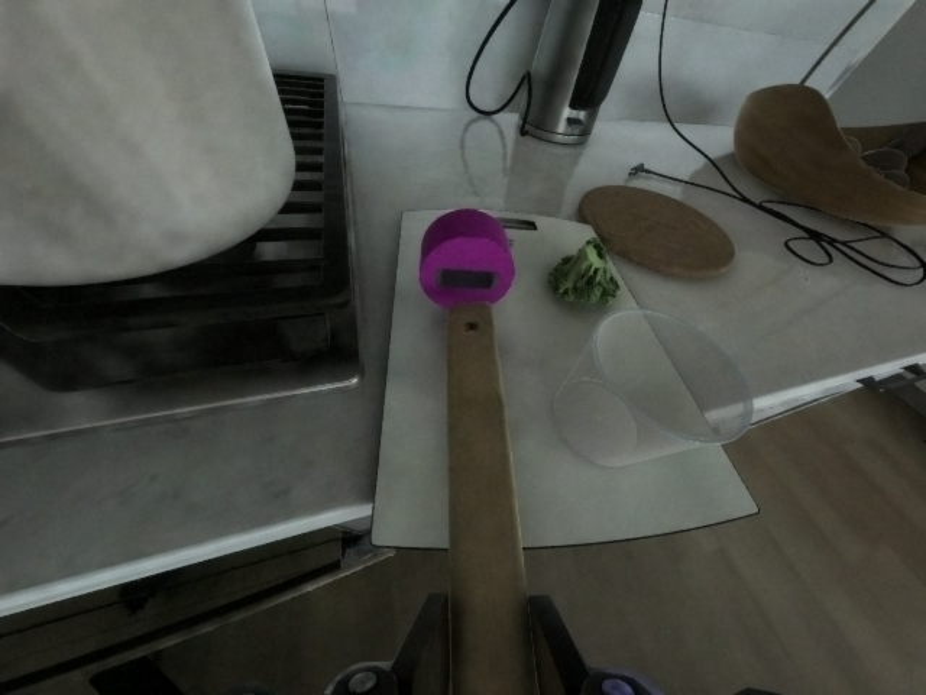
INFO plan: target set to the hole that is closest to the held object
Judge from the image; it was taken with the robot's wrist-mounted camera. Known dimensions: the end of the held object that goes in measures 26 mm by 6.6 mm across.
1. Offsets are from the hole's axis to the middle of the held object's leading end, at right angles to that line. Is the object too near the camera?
No

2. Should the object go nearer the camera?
Yes

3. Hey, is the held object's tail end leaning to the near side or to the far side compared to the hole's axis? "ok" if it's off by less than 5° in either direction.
ok

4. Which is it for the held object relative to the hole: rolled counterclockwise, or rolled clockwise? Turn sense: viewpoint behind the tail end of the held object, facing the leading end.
Counterclockwise

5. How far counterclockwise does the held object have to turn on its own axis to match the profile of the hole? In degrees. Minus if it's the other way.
-13

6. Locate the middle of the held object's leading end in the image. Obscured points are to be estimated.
(469, 304)

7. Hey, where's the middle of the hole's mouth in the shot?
(467, 279)

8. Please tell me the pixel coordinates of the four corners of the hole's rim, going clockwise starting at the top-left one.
(440, 269), (495, 272), (491, 288), (439, 285)

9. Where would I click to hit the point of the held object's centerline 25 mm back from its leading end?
(471, 338)

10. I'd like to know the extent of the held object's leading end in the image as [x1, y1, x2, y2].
[450, 299, 488, 309]

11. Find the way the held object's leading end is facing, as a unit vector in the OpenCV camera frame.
[-0.03, -0.81, 0.59]

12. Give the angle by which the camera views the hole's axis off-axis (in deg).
41

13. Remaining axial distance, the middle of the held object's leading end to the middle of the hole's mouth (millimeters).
13 mm

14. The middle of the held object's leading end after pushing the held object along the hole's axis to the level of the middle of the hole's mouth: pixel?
(468, 288)

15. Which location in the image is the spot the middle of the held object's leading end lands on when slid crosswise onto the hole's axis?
(468, 295)

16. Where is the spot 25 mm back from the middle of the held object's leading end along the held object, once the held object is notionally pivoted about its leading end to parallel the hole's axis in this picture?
(471, 339)
